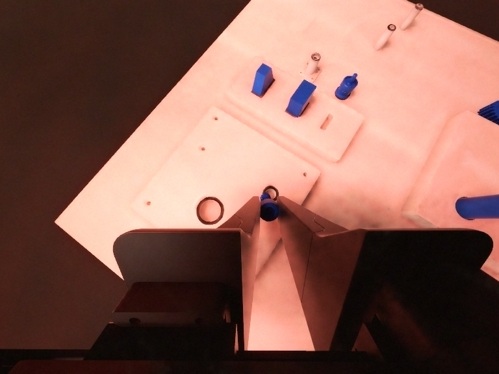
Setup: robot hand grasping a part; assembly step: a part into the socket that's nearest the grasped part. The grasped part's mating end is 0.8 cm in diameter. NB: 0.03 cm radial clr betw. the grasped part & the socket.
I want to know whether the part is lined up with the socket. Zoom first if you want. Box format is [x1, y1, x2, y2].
[220, 120, 320, 220]
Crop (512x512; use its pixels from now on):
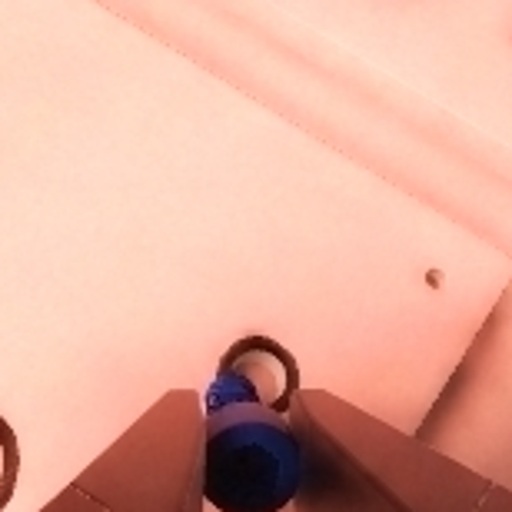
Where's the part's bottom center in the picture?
(231, 398)
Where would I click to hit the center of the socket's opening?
(258, 377)
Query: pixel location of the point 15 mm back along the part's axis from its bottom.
(240, 433)
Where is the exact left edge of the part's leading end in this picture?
(203, 398)
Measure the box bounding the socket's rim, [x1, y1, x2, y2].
[230, 349, 286, 405]
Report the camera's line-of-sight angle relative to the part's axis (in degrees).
19
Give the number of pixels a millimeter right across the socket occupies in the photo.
6.4
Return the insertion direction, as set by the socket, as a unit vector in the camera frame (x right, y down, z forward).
[0.01, 0.20, 0.98]
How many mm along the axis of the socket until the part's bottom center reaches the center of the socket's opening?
Hard to tell from nearly end-on: roughly 0 to 7 mm. A side view would help.
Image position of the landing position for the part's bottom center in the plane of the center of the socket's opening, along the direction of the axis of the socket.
(228, 402)
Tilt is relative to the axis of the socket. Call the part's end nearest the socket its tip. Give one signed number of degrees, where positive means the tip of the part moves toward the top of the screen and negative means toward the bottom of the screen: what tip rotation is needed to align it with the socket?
-26
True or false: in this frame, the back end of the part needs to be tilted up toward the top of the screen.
True
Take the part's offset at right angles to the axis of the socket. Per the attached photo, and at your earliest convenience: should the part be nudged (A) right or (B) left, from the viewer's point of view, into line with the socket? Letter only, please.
A
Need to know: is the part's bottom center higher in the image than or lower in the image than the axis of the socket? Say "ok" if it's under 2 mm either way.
lower
